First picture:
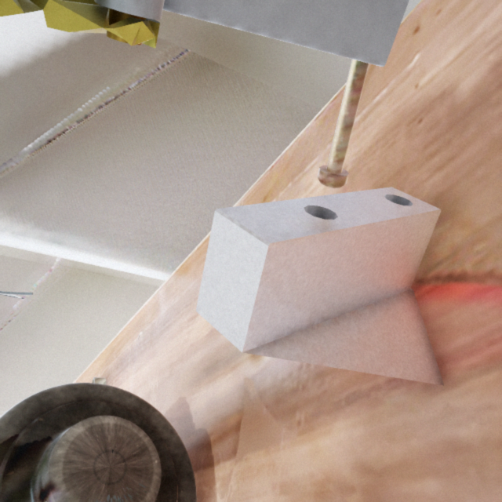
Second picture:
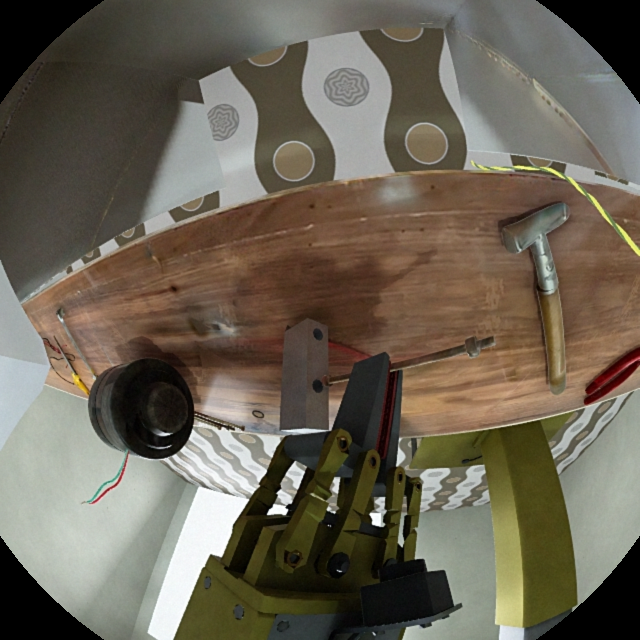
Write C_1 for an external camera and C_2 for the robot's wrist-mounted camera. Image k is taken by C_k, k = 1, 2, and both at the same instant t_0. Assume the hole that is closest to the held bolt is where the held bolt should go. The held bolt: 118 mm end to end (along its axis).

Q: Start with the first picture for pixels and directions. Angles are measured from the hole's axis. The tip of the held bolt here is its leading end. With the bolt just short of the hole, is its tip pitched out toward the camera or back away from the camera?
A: Back away from the camera

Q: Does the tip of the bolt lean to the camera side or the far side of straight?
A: It leans to the far side, by 4°.

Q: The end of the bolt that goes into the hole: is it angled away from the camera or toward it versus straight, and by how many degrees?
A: Away from the camera, 4°

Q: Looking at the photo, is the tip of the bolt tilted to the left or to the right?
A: To the right.

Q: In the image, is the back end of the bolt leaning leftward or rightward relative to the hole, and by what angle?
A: Leftward, 2°

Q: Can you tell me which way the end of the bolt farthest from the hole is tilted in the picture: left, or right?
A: Left

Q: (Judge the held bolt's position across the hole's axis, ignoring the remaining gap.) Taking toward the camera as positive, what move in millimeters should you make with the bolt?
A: 1.8 mm
